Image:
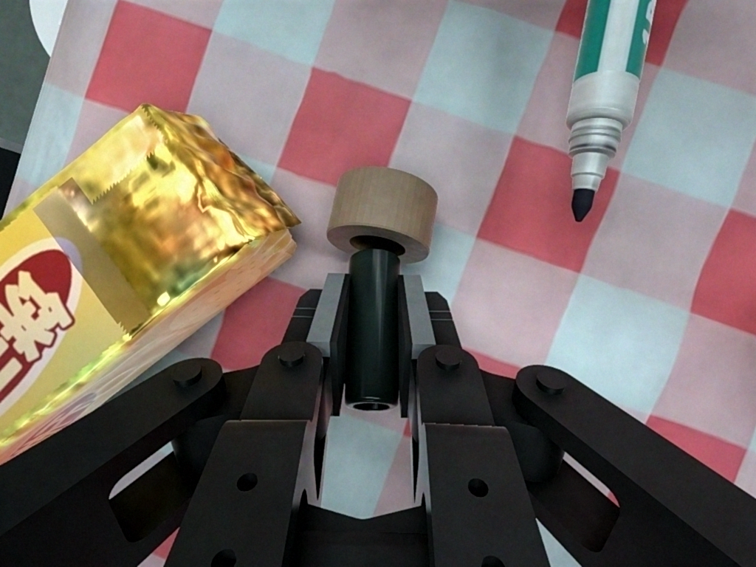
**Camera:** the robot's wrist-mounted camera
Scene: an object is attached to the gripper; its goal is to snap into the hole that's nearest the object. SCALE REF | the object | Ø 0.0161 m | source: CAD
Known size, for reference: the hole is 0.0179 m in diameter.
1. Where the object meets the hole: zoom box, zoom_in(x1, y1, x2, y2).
zoom_in(220, 170, 480, 430)
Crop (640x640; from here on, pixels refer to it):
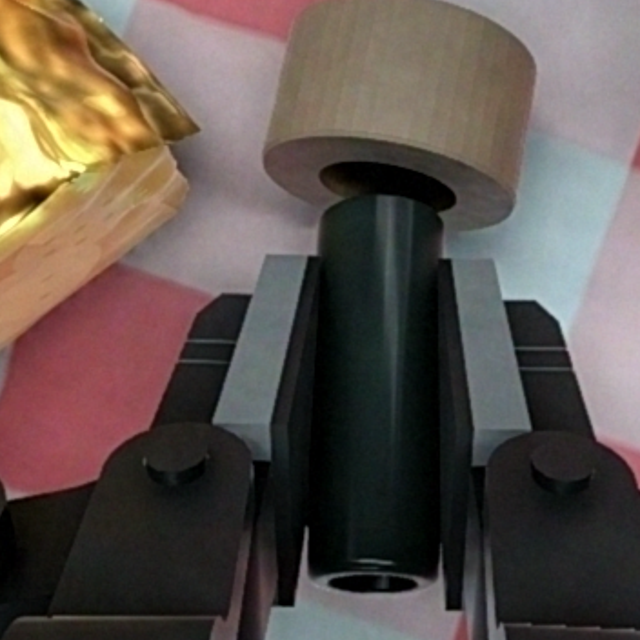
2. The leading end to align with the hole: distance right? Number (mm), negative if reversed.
-0.1
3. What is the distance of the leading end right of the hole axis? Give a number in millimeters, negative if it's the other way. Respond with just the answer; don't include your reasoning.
0.1
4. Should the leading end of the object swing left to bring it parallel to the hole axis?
No
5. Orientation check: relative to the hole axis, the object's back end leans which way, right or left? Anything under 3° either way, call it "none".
Right
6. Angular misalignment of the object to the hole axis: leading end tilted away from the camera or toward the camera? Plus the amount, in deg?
Away, 15°
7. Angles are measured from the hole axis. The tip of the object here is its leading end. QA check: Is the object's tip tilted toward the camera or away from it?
The tip is tilted 15° away from the camera.
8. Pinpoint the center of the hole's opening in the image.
(387, 189)
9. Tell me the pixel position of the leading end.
(380, 227)
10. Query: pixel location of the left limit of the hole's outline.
(318, 175)
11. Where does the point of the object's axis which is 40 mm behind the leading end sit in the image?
(373, 548)
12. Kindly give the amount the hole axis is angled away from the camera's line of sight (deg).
71°
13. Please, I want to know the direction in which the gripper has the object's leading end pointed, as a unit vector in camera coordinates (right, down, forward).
[0.02, -0.88, 0.48]
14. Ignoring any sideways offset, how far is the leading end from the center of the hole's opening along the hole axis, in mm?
5.1 mm
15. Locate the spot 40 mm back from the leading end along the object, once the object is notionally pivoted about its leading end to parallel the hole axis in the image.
(318, 550)
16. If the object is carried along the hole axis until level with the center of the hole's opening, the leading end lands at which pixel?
(388, 190)
